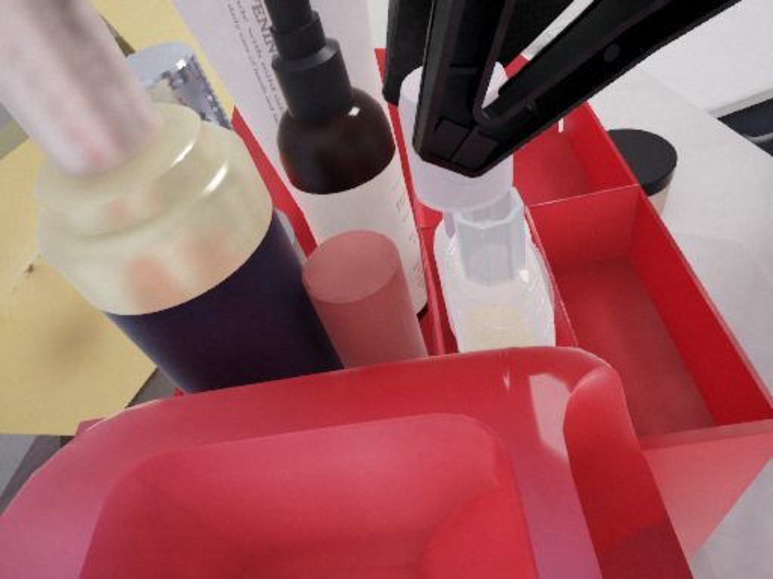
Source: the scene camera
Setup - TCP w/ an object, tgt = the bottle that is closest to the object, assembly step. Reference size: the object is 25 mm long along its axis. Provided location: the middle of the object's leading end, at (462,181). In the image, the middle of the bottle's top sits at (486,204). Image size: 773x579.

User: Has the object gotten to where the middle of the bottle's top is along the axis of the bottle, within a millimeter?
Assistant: No
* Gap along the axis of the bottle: 0.0097 m
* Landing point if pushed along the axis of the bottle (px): (467,215)
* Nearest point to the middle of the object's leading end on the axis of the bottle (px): (483,170)
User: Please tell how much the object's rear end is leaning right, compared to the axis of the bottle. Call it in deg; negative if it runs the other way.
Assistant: 1.5
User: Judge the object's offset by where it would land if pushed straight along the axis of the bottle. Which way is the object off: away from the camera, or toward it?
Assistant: toward
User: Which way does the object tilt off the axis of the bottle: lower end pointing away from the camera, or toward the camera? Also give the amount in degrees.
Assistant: Toward, 2.2°
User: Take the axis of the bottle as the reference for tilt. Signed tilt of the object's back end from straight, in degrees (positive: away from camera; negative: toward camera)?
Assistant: +2.2°
